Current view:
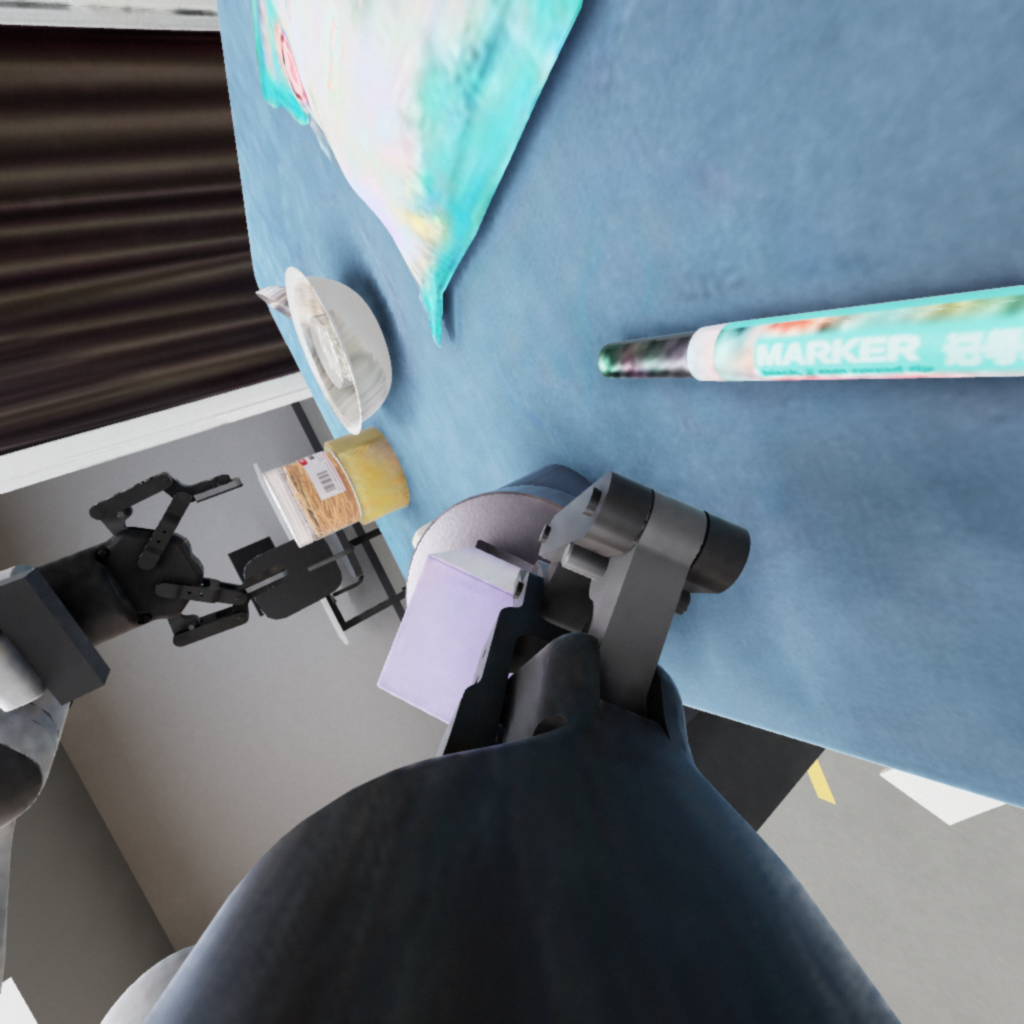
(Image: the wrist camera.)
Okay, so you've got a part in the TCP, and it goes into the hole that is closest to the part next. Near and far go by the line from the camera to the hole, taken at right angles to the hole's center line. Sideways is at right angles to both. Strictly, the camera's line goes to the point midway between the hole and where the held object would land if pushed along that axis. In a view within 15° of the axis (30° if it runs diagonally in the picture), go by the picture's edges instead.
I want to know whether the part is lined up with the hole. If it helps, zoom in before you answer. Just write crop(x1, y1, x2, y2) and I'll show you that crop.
crop(390, 440, 660, 710)
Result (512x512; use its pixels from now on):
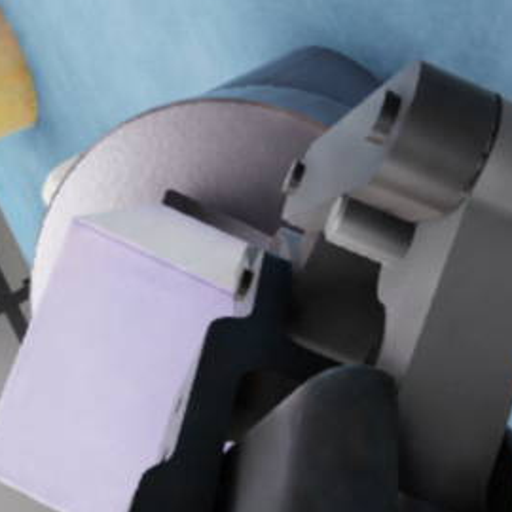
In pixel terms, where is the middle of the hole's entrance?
[226, 329]
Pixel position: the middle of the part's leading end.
[209, 345]
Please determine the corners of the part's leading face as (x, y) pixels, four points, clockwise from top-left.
[156, 200], [352, 290], [265, 494], [76, 396]
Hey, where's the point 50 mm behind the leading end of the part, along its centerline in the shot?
[139, 402]
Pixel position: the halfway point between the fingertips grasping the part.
[237, 410]
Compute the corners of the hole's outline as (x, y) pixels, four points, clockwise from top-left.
[167, 186], [363, 281], [284, 471], [105, 370]
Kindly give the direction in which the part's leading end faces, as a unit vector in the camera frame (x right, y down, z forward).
[0.23, 0.02, 0.97]
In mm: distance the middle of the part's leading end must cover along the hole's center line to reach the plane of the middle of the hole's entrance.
9.3 mm
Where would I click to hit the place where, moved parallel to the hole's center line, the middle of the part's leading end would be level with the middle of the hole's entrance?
[224, 331]
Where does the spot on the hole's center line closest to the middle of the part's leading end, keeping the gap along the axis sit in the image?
[211, 342]
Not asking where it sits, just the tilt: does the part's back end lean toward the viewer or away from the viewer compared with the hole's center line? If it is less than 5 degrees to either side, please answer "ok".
Toward
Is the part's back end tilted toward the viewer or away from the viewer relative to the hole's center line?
Toward
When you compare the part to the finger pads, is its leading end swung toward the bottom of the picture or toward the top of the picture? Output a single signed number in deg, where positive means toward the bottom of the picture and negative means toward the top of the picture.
0
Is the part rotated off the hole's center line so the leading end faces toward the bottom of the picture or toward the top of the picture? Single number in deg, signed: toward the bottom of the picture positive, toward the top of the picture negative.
1
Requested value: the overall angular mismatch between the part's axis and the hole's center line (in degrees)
13 degrees
